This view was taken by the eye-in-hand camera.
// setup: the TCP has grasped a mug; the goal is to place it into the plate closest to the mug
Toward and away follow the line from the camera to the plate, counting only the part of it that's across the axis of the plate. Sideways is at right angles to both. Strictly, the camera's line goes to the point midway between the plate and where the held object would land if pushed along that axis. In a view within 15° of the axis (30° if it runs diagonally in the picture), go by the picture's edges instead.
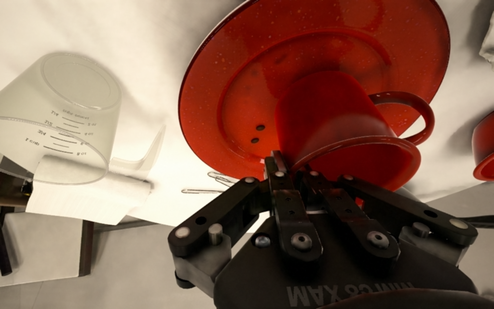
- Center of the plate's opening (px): (306, 118)
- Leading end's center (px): (316, 109)
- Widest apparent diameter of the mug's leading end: 91 px
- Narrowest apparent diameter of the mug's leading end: 62 px
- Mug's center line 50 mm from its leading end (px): (332, 149)
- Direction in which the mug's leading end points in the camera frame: [-0.05, -0.77, 0.63]
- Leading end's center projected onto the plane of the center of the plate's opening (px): (313, 101)

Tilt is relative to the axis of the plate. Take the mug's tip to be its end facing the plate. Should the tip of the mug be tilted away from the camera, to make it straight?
No

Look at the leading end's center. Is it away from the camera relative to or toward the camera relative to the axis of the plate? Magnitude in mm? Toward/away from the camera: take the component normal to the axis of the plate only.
Toward, 18 mm

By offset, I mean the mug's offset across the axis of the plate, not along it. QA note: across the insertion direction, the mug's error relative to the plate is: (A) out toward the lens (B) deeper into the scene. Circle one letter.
A
